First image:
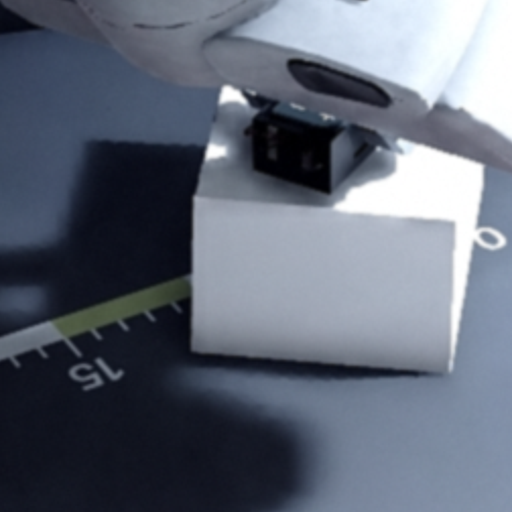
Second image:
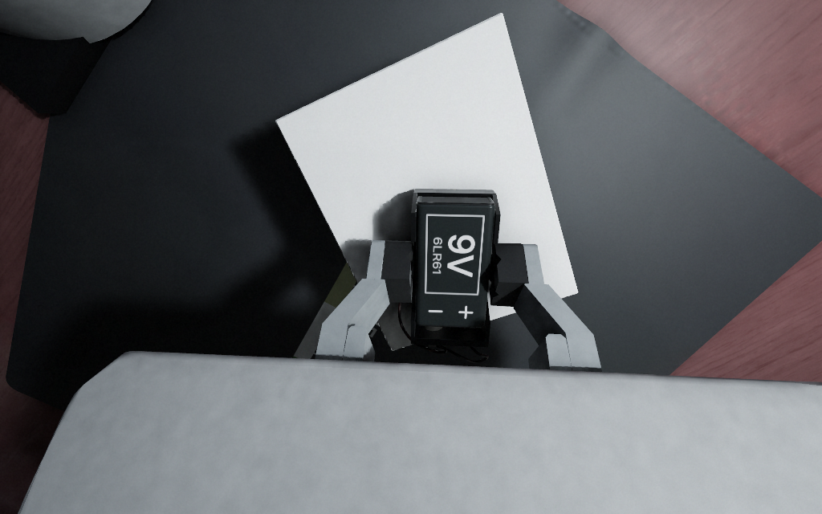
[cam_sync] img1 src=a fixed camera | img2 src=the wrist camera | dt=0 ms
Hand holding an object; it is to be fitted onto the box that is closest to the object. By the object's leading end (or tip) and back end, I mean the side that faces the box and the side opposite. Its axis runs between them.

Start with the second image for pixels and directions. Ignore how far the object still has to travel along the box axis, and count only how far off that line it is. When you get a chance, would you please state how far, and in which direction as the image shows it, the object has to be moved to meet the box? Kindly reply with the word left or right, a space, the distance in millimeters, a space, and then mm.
left 3.5 mm
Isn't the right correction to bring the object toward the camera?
Yes
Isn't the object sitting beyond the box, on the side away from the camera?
Yes
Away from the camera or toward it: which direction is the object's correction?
Toward the camera.
